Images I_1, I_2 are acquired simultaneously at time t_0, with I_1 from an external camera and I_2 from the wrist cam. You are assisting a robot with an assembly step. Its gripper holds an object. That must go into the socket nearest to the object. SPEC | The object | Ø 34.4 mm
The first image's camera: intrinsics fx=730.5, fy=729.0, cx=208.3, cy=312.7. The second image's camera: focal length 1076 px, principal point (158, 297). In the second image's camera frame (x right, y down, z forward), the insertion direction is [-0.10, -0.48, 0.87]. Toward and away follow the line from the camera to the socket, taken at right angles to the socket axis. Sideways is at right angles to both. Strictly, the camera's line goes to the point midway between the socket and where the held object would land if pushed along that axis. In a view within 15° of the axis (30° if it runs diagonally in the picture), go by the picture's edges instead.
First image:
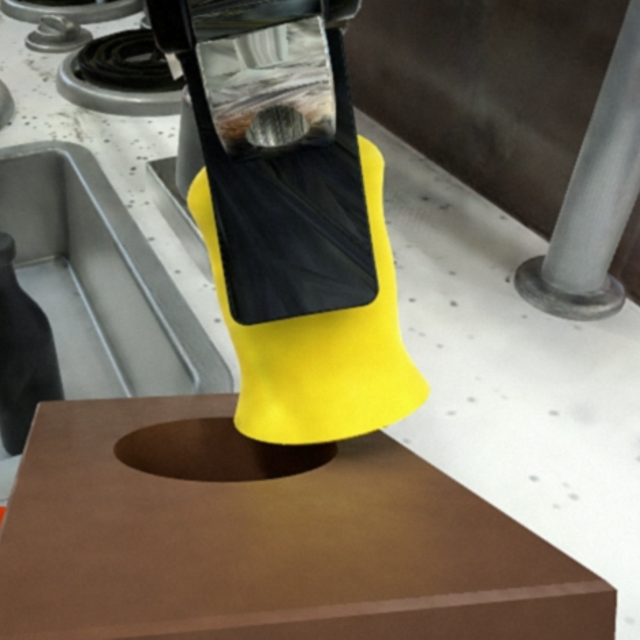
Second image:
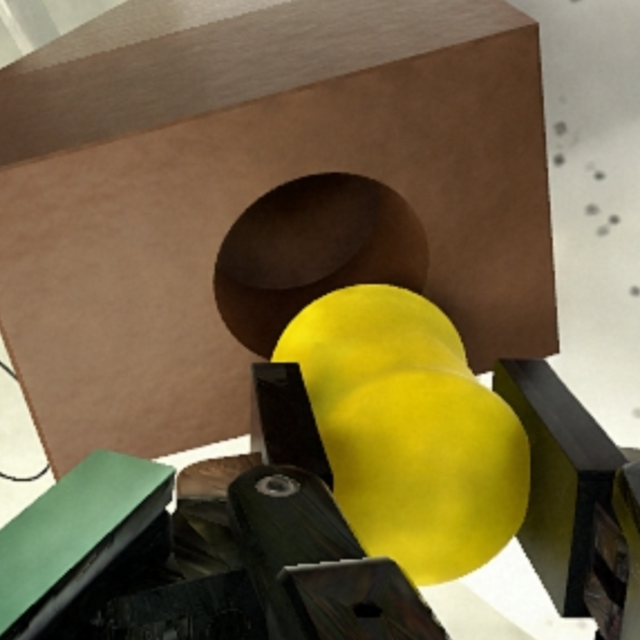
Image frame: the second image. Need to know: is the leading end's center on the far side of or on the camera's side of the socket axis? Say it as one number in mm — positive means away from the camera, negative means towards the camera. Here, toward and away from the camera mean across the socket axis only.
19.8
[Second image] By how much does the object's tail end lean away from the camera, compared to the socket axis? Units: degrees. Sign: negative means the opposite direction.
-13.8
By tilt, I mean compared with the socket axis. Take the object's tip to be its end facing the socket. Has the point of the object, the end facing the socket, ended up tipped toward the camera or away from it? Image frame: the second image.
Away from it
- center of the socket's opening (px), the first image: (225, 444)
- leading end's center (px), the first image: (330, 404)
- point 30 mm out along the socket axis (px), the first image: (223, 266)
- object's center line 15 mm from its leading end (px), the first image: (313, 323)
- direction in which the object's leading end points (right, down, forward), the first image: [0.23, 0.95, 0.20]
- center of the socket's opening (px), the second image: (321, 274)
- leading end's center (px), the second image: (367, 377)
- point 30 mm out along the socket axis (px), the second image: (370, 369)
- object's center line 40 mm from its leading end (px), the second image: (416, 481)
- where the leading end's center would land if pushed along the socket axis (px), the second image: (359, 361)
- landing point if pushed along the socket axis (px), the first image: (329, 432)
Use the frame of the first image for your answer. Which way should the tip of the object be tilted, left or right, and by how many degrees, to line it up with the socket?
Left, 12.0 degrees
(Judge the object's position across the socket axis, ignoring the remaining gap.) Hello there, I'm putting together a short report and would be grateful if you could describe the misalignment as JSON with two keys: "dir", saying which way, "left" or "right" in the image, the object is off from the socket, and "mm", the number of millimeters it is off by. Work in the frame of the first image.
{"dir": "right", "mm": 18.0}
